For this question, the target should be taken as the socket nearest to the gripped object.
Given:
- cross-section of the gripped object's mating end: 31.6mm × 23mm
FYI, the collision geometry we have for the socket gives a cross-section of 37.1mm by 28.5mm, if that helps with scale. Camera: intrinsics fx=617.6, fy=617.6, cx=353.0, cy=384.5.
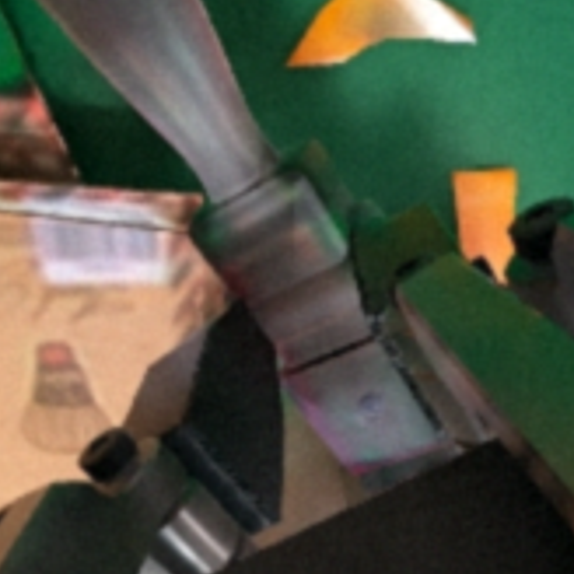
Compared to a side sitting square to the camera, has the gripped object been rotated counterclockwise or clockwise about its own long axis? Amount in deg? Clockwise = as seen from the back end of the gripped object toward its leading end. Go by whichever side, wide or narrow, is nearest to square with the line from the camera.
23.8 deg clockwise

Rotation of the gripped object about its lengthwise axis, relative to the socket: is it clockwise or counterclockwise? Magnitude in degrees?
14.9 deg clockwise

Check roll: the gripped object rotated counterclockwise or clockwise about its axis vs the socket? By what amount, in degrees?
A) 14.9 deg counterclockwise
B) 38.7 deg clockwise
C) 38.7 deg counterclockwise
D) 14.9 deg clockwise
D

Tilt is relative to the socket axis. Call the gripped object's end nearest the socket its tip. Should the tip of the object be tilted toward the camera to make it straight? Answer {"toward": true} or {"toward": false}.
{"toward": false}

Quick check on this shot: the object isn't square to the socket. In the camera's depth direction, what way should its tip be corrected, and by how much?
Away from the camera, 3.3°

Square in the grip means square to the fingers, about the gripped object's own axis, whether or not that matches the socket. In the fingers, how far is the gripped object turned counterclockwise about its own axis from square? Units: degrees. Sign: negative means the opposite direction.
-13.3
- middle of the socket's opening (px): [421, 419]
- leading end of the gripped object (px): [413, 425]
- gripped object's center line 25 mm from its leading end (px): [361, 347]
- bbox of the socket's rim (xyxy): [346, 350, 512, 496]
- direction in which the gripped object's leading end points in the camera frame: [0.50, 0.71, 0.50]
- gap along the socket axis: 2 mm
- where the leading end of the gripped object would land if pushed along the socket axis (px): [416, 429]
